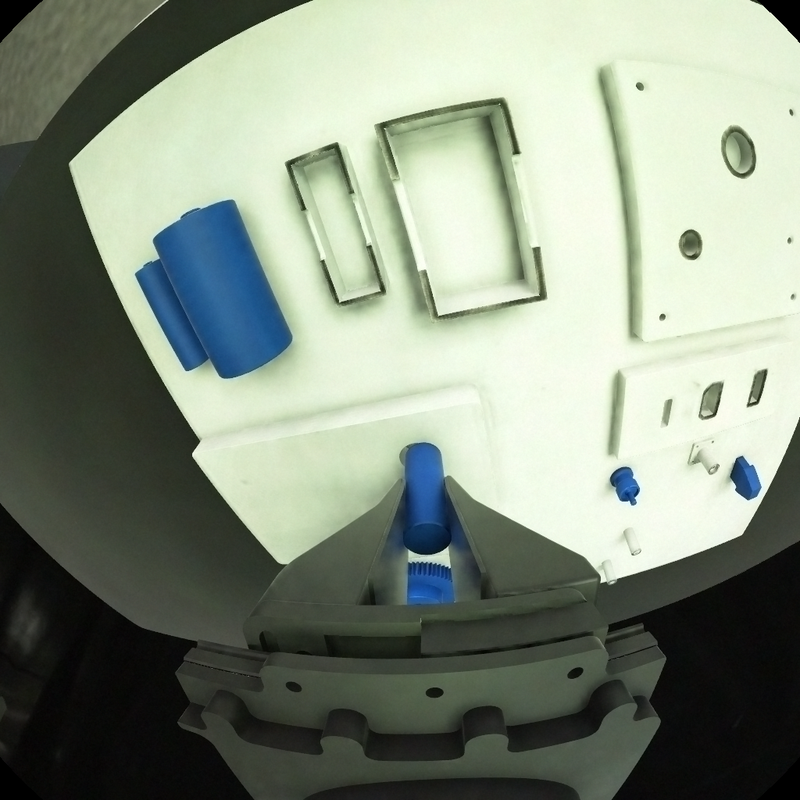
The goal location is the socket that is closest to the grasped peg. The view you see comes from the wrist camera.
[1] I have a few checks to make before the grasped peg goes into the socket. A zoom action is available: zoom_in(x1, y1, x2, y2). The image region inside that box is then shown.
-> zoom_in(330, 380, 510, 560)
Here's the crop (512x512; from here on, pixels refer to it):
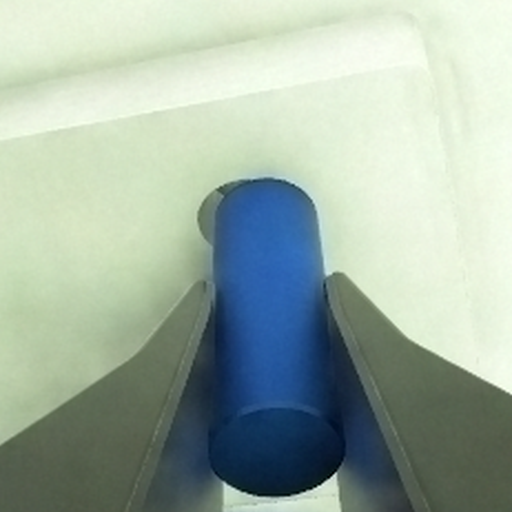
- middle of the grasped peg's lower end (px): (266, 220)
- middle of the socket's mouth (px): (253, 221)
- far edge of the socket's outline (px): (251, 261)
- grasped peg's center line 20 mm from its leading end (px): (269, 300)
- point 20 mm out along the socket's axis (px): (248, 316)
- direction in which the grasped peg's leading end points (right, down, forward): [0.03, -0.40, 0.92]
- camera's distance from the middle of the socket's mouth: 16.4 cm
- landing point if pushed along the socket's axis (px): (266, 202)
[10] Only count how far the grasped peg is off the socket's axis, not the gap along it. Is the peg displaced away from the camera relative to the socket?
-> No
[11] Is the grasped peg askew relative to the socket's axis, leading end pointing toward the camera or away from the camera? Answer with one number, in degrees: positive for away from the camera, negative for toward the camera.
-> 10
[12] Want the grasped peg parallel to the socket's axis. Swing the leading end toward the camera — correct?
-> yes
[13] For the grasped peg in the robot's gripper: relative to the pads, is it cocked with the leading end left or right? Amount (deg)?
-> 0°
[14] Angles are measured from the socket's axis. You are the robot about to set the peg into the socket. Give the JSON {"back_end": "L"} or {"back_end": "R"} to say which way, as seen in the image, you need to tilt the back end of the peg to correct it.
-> {"back_end": "L"}
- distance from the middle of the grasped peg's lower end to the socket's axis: 4.6 mm
